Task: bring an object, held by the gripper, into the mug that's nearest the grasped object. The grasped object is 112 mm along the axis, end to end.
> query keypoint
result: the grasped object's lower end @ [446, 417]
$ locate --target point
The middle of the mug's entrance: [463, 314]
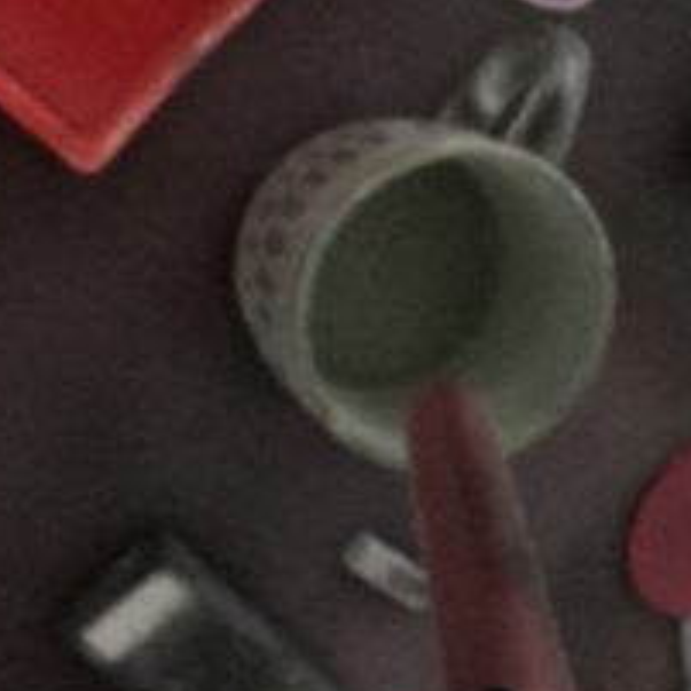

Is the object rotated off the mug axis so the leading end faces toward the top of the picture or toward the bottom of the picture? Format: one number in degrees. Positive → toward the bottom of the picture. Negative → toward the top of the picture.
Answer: -8

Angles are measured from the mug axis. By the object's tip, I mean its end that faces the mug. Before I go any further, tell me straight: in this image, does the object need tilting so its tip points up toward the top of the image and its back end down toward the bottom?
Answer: No

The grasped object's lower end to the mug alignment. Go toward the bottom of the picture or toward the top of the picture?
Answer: up

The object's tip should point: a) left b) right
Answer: a

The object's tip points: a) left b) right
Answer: b

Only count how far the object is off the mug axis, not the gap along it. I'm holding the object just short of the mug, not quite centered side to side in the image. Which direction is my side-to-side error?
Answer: Leftward.

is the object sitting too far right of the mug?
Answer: no
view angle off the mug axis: 26°
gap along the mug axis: 65.3 mm
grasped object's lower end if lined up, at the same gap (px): [574, 385]
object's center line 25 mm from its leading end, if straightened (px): [494, 460]
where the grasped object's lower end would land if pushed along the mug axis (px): [359, 338]
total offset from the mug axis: 29.9 mm
